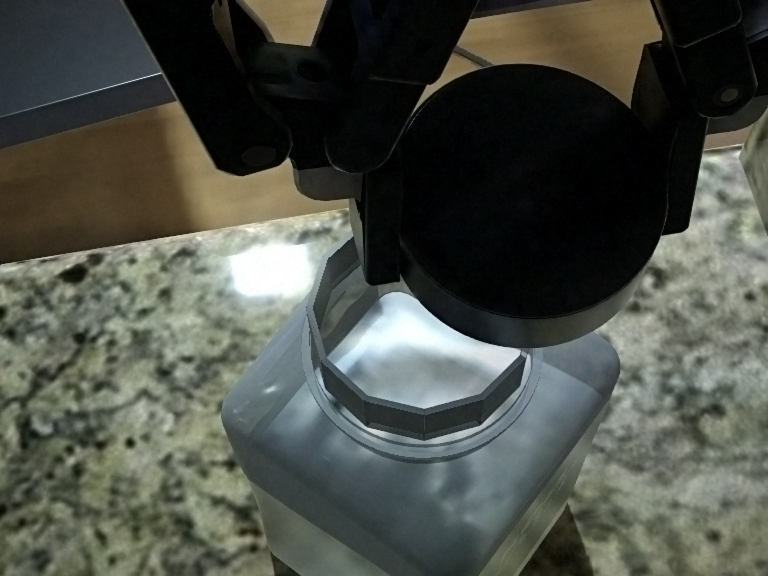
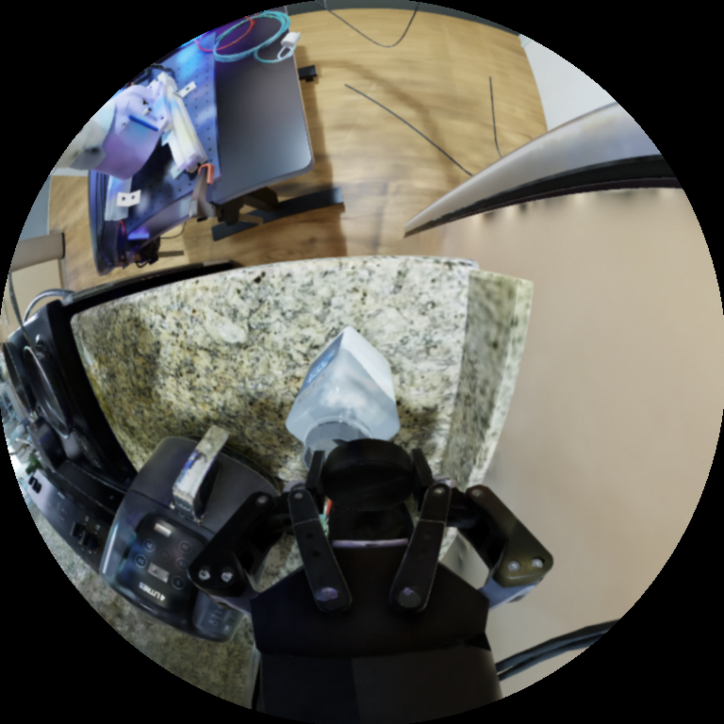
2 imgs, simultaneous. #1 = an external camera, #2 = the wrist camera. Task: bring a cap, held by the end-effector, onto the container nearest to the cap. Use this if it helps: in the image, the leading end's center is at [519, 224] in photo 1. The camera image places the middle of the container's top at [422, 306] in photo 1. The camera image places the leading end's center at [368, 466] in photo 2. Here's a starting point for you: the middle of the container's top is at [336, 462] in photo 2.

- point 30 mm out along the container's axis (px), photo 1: [423, 239]

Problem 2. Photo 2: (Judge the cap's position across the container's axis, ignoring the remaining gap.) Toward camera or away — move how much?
11.6 mm away from the camera.

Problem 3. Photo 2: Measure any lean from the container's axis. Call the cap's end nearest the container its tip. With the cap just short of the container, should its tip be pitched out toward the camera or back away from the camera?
Back away from the camera
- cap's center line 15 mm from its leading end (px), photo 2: [368, 486]
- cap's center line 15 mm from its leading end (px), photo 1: [527, 193]
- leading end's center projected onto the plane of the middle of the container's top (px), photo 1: [515, 251]
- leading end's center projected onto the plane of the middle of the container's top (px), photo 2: [368, 453]
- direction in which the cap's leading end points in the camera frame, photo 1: [0.00, 0.37, 0.93]

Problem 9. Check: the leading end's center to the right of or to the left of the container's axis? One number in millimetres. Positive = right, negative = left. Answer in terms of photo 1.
18.8

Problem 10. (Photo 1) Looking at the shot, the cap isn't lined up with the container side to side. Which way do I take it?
Left
